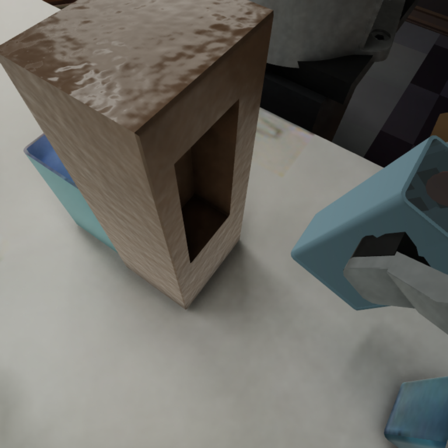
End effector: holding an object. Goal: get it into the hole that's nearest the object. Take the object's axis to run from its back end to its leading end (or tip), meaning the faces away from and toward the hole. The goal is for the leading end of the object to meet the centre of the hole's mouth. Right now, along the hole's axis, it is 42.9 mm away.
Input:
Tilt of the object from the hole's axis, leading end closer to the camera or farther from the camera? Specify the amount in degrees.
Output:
14° closer
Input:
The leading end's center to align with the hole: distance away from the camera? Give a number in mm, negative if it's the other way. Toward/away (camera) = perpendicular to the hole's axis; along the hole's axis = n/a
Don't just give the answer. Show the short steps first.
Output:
Leading end at (346, 205), hole at (210, 196)
Gap along the axis ≈ 42.9 mm
Pushed straight in, it lands at (251, 154)
Its miss has a component of 15.0 px farther from the camera
Scale that way ≈ 0.79 px/mm
Offset = 15.0 / 0.79 = 19.0 mm
So: -19.0
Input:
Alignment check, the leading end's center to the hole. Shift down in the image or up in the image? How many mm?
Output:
22.2 mm down
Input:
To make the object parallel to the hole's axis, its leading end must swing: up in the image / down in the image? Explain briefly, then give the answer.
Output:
Leading end at (346, 205)
10 mm back along its center line: (366, 222)
If it were straight, that would be at (370, 218)
The difference has a component of 4.5 px down in the image
At about 2.7 px/mm, that's 4.5 / 2.7 = 1.7 mm
Its back end leans asin(1.7 / 10) = 10° that way, so its leading end points up in the image
So: Down
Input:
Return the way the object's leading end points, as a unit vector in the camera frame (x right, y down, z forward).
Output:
[-0.77, -0.63, 0.00]
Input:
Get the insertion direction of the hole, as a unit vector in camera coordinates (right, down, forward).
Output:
[-0.82, -0.51, 0.26]
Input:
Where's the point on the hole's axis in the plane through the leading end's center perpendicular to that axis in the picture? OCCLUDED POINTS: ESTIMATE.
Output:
(313, 259)
